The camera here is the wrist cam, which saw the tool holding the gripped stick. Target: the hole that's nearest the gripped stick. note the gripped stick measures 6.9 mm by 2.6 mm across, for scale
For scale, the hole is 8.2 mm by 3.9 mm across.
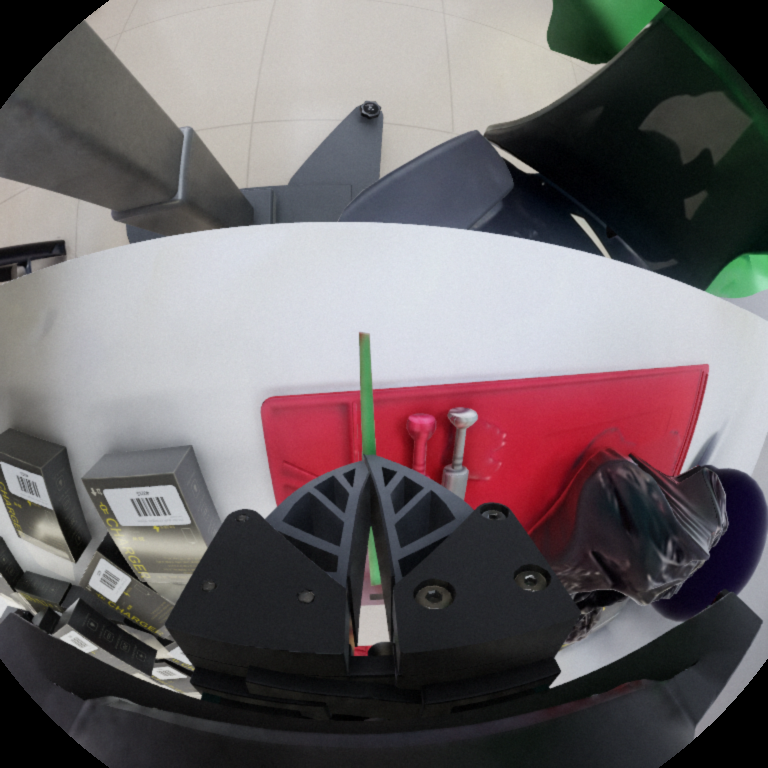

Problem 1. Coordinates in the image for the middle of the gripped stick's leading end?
(376, 584)
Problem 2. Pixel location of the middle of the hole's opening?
(377, 596)
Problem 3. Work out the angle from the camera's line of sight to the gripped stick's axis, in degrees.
35 deg
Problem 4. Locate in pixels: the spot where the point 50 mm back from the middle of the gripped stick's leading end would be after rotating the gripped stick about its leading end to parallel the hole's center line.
(372, 512)
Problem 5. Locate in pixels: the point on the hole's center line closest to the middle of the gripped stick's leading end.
(377, 593)
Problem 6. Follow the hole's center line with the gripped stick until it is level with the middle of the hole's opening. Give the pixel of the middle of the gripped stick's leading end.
(377, 587)
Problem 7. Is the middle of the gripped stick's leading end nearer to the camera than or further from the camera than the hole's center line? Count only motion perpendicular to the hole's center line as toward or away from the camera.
further
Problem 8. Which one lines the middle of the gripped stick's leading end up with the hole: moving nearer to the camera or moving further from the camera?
nearer
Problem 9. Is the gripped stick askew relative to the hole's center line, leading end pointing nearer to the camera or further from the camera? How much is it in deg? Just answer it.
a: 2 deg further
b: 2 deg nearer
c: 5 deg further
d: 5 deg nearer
a
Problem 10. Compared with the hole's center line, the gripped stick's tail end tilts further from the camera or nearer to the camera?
nearer
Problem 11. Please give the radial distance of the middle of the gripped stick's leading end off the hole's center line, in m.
0.0062 m
